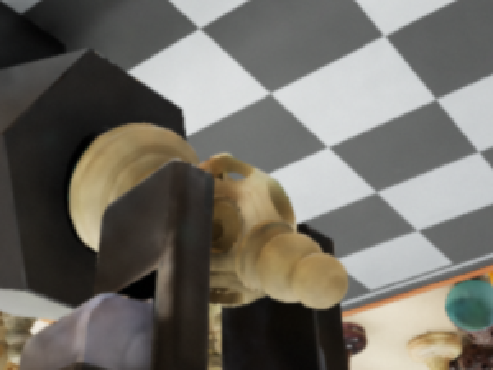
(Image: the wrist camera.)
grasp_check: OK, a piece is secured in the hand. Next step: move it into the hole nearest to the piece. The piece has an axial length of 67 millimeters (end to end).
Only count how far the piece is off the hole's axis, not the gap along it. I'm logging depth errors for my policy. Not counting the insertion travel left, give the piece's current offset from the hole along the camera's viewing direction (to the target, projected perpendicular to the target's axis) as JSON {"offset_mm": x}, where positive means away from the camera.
{"offset_mm": -3.8}
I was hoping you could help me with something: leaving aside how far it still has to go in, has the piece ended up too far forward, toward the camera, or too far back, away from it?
forward
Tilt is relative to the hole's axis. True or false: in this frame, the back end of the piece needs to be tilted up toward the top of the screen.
True
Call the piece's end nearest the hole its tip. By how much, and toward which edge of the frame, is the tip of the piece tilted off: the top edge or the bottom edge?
11.8° toward the top edge
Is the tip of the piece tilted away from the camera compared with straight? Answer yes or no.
yes
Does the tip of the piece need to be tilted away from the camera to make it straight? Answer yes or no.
no
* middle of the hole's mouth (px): x=112, y=191
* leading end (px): x=129, y=189
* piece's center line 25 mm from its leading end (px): x=185, y=214
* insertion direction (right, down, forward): [-0.68, 0.01, 0.73]
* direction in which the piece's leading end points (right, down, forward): [-0.38, -0.22, 0.90]
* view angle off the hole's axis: 43.5°
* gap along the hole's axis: 9.2 mm
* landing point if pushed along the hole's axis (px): x=99, y=191
